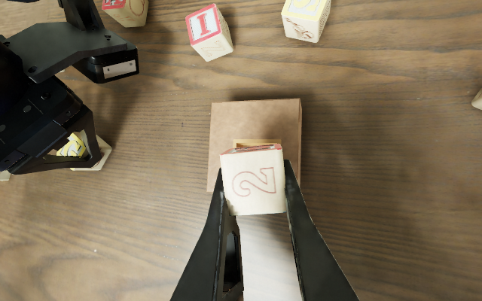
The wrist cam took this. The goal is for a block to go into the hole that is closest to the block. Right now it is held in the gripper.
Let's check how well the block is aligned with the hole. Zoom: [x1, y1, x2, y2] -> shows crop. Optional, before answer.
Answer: [200, 110, 330, 240]
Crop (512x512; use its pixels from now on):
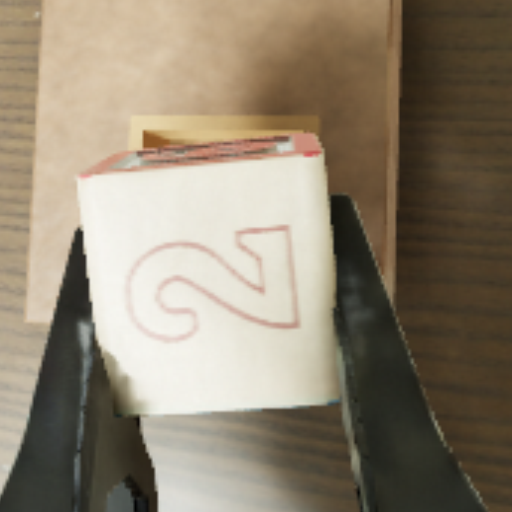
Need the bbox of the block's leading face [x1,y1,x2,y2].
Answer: [118, 131, 331, 344]
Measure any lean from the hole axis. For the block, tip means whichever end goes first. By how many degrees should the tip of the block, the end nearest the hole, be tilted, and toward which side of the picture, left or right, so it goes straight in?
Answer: 10° to the right
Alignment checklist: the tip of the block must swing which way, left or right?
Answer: right
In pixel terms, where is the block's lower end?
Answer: [224, 240]
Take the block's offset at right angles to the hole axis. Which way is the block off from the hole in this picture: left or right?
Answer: right
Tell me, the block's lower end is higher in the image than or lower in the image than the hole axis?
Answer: Lower
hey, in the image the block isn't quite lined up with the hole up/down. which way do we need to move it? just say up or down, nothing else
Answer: up
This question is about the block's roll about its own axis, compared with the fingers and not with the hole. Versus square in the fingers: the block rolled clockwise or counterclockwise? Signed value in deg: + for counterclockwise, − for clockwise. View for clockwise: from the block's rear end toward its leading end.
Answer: -2
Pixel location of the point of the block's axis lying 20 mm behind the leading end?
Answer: [215, 270]
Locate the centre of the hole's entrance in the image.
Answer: [218, 214]
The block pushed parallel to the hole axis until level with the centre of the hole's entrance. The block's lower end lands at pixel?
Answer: [265, 241]
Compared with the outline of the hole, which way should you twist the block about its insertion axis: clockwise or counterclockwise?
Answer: Twist it clockwise.
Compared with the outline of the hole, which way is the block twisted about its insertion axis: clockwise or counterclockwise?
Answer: It's twisted counterclockwise.
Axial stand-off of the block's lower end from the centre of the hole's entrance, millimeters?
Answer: Can't tell exactly when looking along the axis: about 25 to 44 mm. A side view would settle it.
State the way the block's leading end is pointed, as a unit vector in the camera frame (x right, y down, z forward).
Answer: [0.13, -0.11, 0.99]
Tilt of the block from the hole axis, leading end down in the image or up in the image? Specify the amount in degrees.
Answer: 11° up
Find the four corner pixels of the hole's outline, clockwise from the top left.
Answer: [143, 129], [304, 131], [298, 304], [135, 293]
